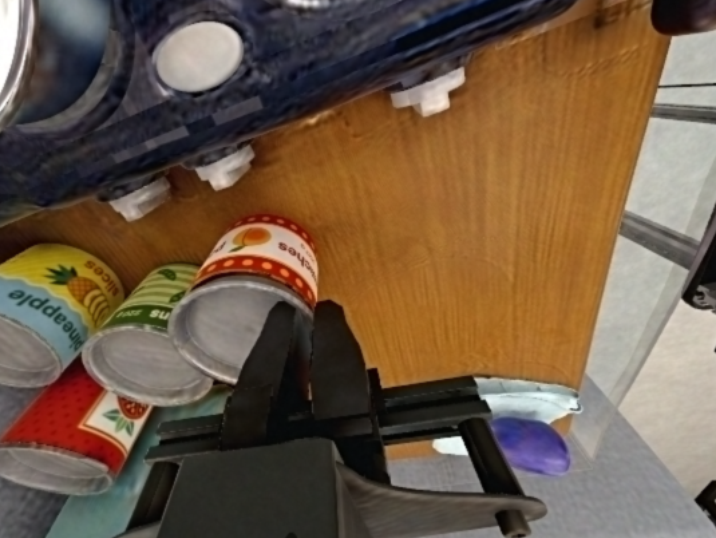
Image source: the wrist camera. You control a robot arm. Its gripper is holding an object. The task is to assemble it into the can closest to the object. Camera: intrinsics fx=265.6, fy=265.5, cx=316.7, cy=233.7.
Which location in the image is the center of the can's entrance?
x=249, y=322
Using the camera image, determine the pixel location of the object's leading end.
x=251, y=326
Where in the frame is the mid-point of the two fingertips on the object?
x=311, y=318
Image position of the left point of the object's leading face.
x=185, y=310
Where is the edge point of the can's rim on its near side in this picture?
x=263, y=274
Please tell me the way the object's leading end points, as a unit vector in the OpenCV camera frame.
[0.01, -0.49, 0.87]
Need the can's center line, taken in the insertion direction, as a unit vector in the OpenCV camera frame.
[0.02, -0.50, 0.87]
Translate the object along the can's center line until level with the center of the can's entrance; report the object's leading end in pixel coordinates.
x=253, y=318
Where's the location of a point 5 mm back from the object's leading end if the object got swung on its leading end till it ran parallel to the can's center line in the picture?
x=248, y=335
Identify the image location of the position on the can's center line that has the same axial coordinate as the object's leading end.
x=246, y=330
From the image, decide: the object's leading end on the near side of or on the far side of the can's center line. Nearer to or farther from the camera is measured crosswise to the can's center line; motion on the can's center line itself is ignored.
near side
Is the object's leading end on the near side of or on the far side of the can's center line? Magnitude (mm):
3.7 mm to the near side
